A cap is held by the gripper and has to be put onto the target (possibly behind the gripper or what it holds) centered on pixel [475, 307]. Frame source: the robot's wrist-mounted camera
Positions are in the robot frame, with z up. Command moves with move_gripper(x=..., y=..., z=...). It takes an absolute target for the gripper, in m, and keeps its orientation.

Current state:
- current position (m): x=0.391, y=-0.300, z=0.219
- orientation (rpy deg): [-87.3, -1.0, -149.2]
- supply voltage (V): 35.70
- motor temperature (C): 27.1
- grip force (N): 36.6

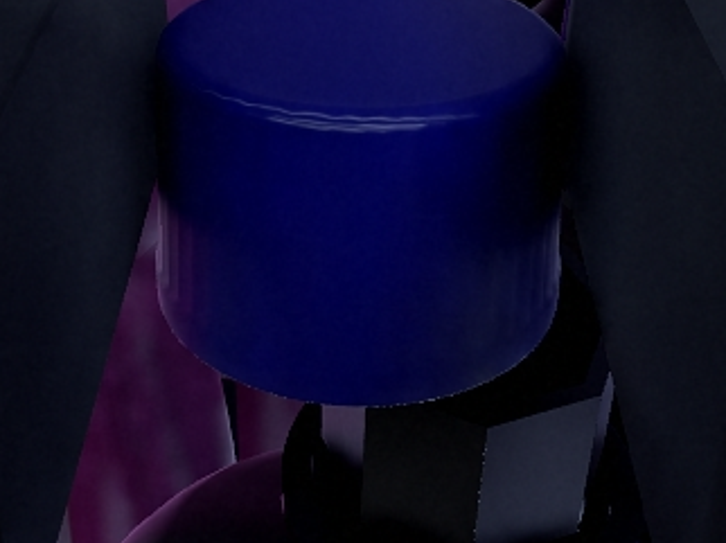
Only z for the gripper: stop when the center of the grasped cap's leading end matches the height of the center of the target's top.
move_gripper(x=0.391, y=-0.300, z=0.214)
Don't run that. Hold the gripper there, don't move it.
move_gripper(x=0.391, y=-0.300, z=0.219)
